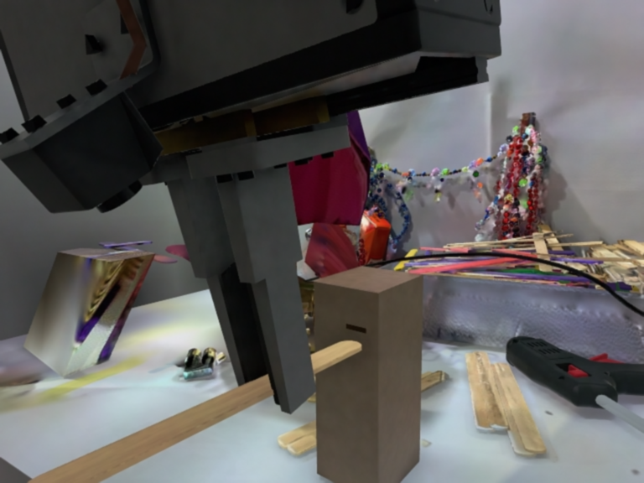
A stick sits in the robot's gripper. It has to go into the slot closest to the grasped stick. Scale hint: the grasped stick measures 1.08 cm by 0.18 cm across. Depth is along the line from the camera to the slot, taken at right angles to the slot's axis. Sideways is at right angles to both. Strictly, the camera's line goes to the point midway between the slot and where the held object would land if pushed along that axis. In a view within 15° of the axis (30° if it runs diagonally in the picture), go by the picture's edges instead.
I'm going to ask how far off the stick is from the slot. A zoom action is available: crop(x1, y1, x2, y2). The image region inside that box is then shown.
crop(290, 270, 430, 410)
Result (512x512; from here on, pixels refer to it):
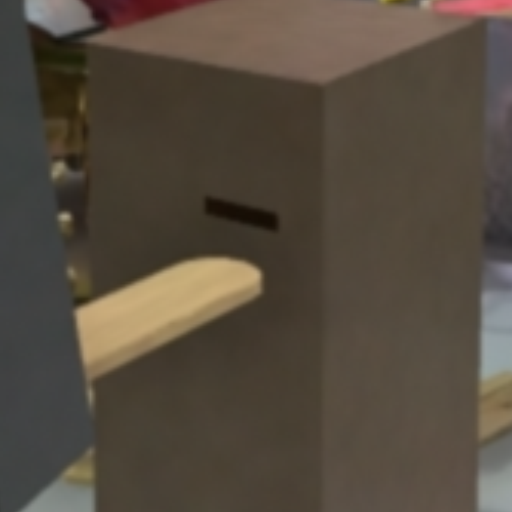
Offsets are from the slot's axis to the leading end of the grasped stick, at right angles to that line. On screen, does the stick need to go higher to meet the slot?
Yes
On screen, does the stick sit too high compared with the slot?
No
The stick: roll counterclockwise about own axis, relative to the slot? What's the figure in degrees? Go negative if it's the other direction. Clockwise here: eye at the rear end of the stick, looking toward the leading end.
2
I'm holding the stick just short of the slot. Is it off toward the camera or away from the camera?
It's off toward the camera.
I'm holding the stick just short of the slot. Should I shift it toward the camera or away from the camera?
I should shift it away from the camera.
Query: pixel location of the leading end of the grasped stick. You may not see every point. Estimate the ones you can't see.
[241, 267]
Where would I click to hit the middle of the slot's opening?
[240, 213]
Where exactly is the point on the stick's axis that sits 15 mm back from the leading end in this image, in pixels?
[163, 304]
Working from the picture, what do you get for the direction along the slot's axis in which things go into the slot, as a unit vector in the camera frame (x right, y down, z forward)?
[0.63, -0.12, 0.77]
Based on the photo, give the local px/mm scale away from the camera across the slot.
6.0
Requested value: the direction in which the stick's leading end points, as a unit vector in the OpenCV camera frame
[0.63, -0.09, 0.77]
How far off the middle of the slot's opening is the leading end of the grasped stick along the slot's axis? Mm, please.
16 mm
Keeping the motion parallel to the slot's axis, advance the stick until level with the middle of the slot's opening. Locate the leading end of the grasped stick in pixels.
[314, 229]
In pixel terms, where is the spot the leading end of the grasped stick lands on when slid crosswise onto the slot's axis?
[166, 249]
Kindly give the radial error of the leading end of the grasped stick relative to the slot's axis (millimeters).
11
